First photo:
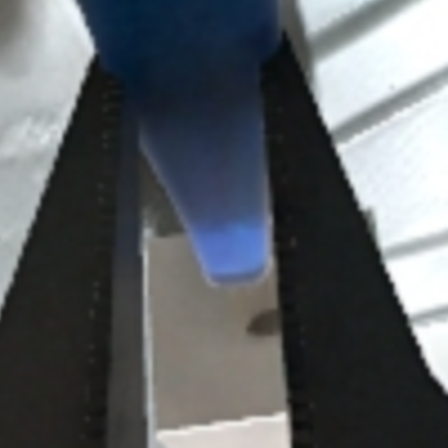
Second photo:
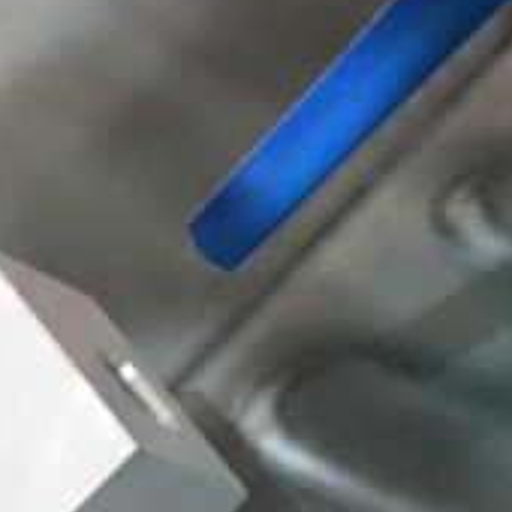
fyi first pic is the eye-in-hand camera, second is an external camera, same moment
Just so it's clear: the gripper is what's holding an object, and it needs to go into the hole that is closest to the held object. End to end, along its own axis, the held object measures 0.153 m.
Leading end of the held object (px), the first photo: (237, 268)
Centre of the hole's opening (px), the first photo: (281, 294)
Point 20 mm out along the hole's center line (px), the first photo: (273, 252)
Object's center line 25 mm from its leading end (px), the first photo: (227, 224)
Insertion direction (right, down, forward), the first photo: [0.04, 0.55, 0.83]
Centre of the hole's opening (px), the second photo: (133, 384)
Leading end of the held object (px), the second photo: (205, 255)
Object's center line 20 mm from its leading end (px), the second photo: (314, 139)
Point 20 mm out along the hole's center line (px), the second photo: (247, 269)
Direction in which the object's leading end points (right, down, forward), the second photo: [-0.68, 0.70, 0.23]
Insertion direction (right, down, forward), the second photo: [-0.70, 0.70, 0.13]
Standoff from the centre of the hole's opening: 0.0172 m
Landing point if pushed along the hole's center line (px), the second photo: (107, 353)
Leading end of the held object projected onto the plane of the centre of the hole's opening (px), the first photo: (247, 303)
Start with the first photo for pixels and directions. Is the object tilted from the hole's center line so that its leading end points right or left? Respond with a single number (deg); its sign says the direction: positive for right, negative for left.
-1
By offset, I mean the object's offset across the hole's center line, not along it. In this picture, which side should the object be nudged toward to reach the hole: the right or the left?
It should be nudged toward the right.
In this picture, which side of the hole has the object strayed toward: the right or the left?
It has strayed toward the left.
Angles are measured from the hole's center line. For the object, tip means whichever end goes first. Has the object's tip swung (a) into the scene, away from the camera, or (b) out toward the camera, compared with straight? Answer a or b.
a
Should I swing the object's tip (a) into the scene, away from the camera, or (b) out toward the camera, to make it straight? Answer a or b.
b
